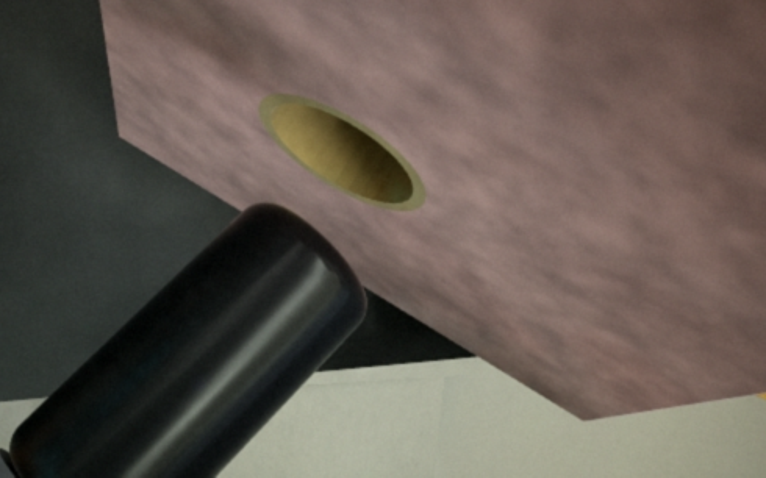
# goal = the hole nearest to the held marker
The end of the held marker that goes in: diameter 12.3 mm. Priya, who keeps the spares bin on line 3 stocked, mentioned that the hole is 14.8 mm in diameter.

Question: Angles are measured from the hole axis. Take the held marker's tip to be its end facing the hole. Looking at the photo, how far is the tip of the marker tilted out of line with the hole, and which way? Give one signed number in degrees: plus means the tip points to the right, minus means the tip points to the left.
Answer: 13°

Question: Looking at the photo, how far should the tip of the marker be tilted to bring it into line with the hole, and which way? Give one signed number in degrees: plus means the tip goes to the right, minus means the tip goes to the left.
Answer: -13°

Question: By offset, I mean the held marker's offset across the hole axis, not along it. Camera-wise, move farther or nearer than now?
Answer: Farther

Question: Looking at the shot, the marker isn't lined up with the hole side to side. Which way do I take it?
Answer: Left

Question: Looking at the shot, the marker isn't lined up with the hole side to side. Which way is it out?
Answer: Right

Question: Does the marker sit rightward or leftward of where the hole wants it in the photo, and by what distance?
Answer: Rightward, 2.6 mm
